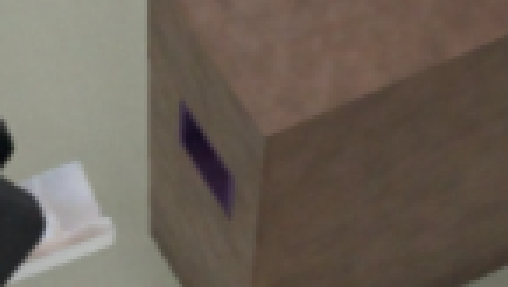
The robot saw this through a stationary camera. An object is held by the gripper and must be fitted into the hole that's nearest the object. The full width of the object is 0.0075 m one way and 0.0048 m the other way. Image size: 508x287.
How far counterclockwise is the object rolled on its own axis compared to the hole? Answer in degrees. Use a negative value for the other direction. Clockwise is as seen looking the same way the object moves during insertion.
-16
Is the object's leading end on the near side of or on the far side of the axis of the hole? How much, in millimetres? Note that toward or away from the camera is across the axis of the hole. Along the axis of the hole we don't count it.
0.3 mm to the far side
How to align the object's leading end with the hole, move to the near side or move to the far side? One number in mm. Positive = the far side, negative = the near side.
-0.3
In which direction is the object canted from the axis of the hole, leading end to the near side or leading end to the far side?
Near side
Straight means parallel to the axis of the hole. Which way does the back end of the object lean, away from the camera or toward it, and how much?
Away from the camera, 6 degrees.
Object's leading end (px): (99, 200)
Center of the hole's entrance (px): (205, 159)
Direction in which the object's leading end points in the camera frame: [0.93, -0.35, 0.10]
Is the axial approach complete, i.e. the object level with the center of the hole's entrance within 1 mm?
No
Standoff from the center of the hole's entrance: 10.5 mm
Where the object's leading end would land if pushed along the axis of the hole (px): (203, 156)
